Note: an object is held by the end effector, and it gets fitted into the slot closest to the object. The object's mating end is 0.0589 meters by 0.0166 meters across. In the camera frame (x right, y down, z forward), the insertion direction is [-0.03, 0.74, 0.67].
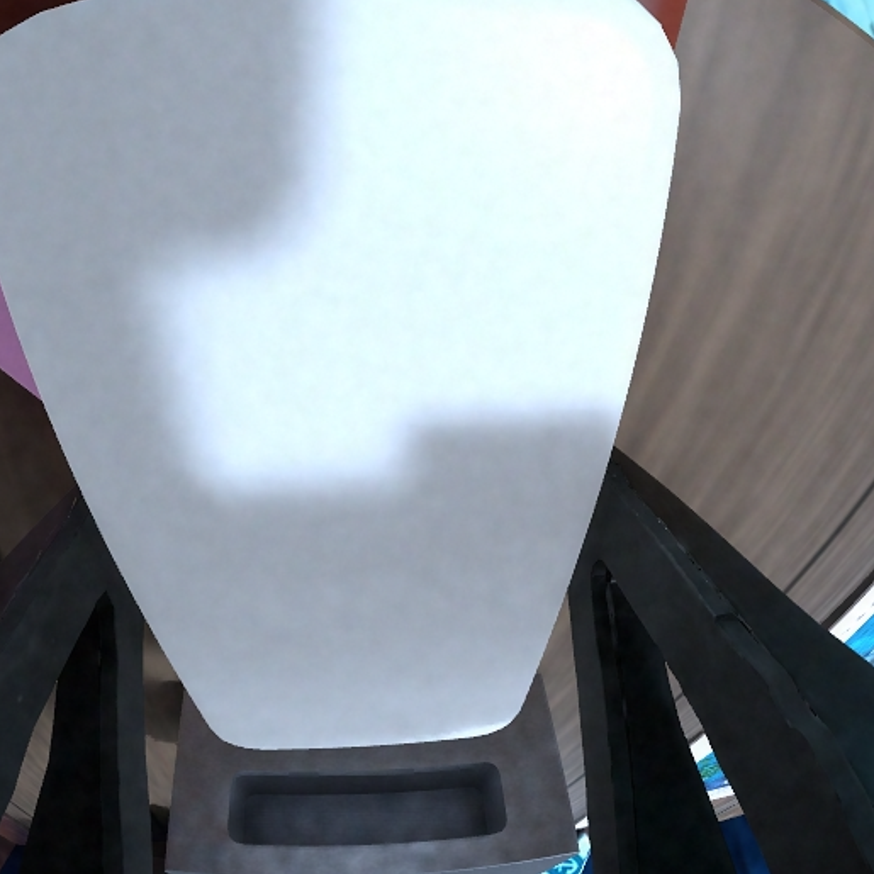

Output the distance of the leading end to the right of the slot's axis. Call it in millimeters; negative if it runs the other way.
-1.8
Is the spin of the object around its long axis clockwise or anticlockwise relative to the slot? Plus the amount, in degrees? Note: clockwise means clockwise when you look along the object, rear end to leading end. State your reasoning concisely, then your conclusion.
Across its leading end, its midline runs from (243, 717) to (488, 703)
Matched to the slot, that would run from (243, 716) to (488, 703)
So it's rolled about 0°
Answer: 0°
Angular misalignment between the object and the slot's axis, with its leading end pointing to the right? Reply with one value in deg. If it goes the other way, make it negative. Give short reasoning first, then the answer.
Leading end at (366, 713)
50 mm back along its center line: (353, 559)
If it were straight, that would be at (374, 560)
The difference has a component of 20.6 px to the left
At about 7.52 px/mm, that's 20.6 / 7.52 = 2.7 mm
Its rear end leans asin(2.7 / 50) = 3° that way, so its leading end points to the right
Answer: 3
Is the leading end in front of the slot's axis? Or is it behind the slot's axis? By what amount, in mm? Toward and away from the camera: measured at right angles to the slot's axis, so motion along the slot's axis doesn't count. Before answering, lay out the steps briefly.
Leading end at (366, 713), slot at (367, 807)
Gap along the axis ≈ 16.3 mm
Pushed straight in, it lands at (364, 742)
Its miss has a component of 64.7 px away from the viewer
Scale that way ≈ 4.16 px/mm
Offset = 64.7 / 4.16 = 15.6 mm
Answer: behind, 15.6 mm
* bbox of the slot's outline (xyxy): [226, 760, 509, 843]
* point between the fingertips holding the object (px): (347, 497)
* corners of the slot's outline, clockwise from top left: (231, 769), (498, 760), (509, 832), (226, 843)
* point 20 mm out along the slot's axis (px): (370, 780)
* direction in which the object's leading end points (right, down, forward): [0.03, 0.74, 0.67]
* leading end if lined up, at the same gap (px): (369, 786)
